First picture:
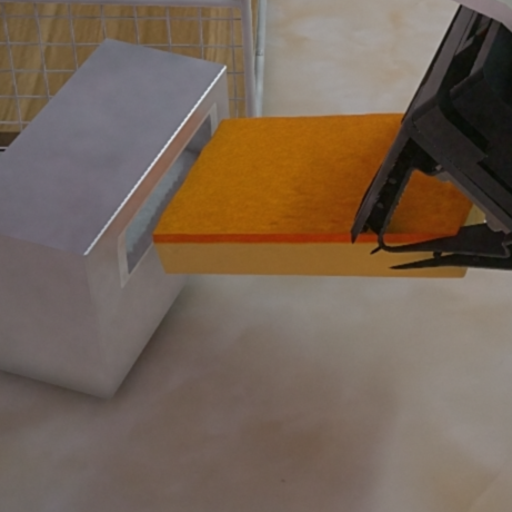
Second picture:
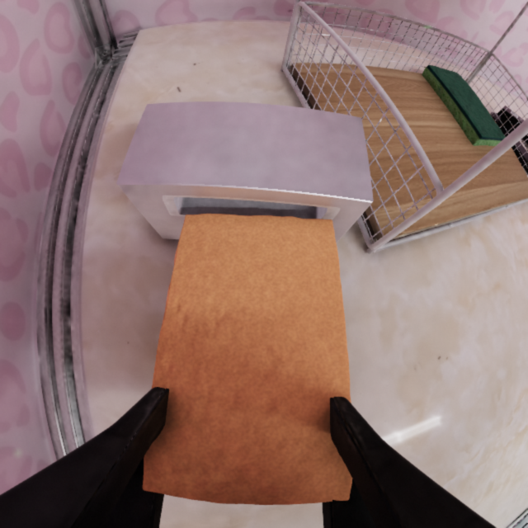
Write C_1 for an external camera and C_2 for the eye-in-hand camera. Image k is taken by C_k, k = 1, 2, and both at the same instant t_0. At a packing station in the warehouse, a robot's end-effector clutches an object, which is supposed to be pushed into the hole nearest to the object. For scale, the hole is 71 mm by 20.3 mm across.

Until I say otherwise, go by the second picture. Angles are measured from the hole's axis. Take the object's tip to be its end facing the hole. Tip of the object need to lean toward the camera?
Yes

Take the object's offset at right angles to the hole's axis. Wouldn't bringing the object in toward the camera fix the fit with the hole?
Yes

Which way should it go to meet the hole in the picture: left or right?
Left

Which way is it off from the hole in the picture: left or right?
Right
